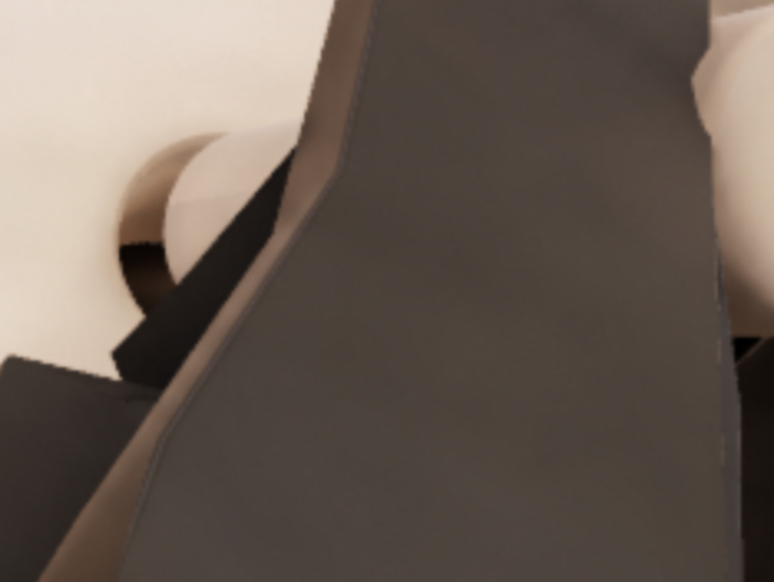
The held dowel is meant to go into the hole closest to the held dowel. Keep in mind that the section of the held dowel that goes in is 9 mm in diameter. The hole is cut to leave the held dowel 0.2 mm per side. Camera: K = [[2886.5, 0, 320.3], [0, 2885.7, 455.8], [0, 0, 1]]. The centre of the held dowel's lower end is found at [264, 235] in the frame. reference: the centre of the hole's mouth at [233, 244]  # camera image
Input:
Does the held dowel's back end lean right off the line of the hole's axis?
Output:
yes
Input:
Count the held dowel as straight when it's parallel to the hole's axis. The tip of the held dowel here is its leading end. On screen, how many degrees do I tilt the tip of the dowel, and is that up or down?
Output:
14°, down
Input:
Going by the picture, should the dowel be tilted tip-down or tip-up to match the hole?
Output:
tip-down
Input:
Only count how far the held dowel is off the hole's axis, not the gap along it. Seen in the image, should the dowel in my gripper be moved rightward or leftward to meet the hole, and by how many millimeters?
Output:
Leftward, 0.8 mm
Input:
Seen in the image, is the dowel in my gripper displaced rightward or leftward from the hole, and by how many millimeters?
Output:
Rightward, 0.8 mm
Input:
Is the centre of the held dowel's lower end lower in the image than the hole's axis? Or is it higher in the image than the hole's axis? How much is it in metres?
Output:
0.0002 m lower
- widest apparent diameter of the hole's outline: 235 px
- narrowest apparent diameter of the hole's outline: 214 px
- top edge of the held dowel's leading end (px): [273, 129]
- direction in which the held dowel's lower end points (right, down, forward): [-0.33, -0.02, 0.94]
